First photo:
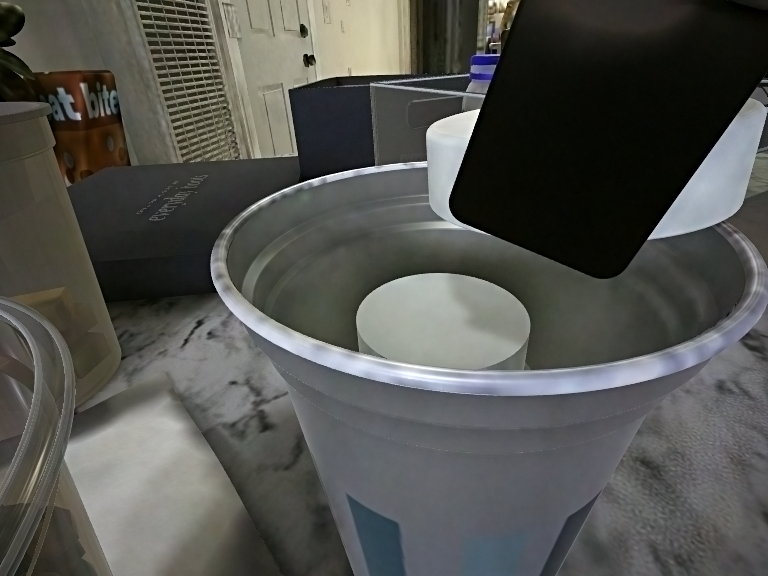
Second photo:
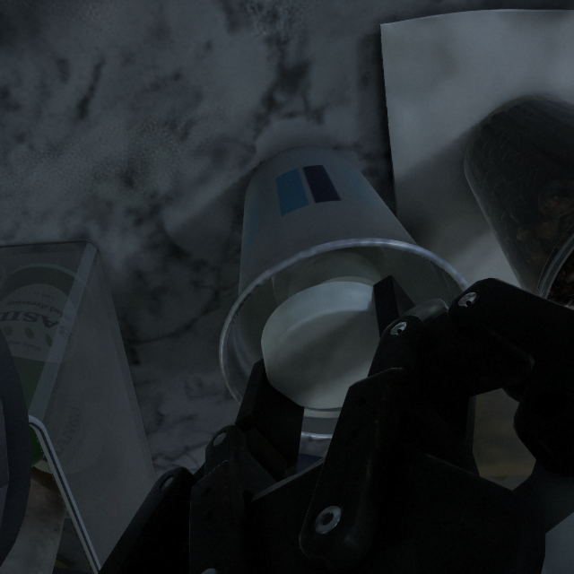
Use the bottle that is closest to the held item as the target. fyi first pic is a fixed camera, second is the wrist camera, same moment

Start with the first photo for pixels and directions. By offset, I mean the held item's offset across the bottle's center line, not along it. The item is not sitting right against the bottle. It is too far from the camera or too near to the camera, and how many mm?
Too near to the camera, by 6.4 mm.

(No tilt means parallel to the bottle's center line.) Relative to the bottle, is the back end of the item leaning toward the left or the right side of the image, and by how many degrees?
Toward the left side, 4 degrees

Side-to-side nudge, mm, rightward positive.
-21.8 mm

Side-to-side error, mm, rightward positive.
21.8 mm

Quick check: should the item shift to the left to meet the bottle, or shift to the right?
It should shift to the left.
